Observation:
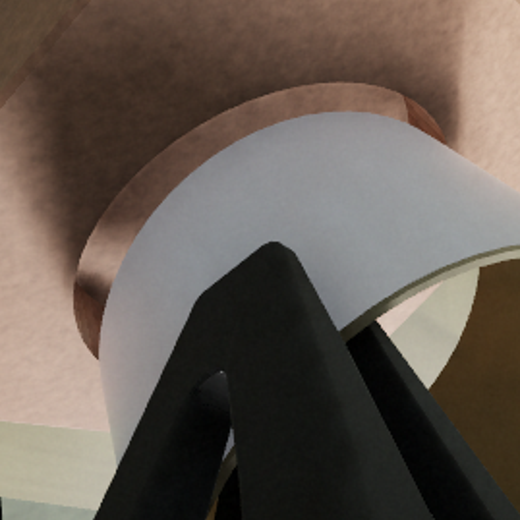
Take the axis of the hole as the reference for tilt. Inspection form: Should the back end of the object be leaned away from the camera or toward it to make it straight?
The back end should be leaned 17° away from the camera.
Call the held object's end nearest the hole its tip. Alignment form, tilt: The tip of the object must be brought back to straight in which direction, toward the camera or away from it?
The tip must be brought back 17° toward the camera.
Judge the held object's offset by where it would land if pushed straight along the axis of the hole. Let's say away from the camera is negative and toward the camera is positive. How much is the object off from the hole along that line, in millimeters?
-4 mm
